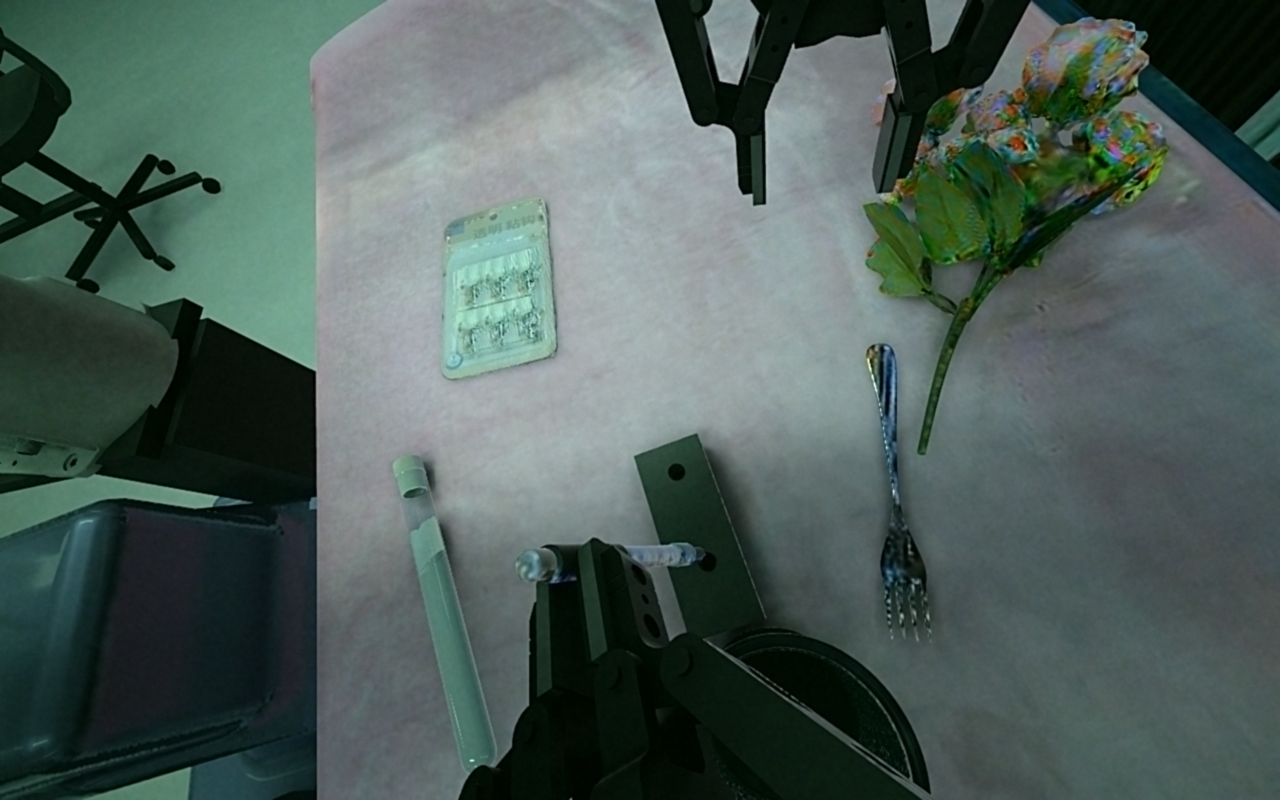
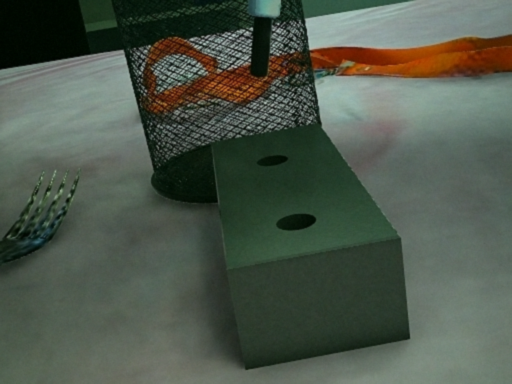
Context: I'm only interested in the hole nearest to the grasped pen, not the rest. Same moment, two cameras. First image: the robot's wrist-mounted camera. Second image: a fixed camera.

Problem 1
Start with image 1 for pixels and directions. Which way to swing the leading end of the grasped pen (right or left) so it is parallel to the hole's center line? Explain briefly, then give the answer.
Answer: Leading end at (699, 553)
50 mm back along its center line: (661, 555)
If it were straight, that would be at (685, 544)
The difference has a component of 25.1 px left
At about 2.31 px/mm, that's 25.1 / 2.31 = 10.9 mm
Its rear end leans asin(10.9 / 50) = 13° that way, so its leading end points right
=> left
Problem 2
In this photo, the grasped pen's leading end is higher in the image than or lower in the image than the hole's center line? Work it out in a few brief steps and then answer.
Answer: Leading end at (699, 553), hole at (706, 561)
Gap along the axis ≈ 29.8 mm
Pushed straight in, it lands at (706, 557)
Its miss has a component of 4.5 px toward the top of the picture
Scale that way ≈ 1.83 px/mm
Offset = 4.5 / 1.83 = 2.5 mm
=> higher
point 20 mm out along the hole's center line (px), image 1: (702, 559)
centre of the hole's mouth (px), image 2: (272, 160)
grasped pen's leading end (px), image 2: (258, 76)
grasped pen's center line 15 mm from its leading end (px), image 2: (262, 29)
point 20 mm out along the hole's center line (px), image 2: (263, 104)
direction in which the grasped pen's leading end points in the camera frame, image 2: [-0.08, 0.95, 0.31]
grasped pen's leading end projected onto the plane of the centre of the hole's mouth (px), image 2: (272, 162)
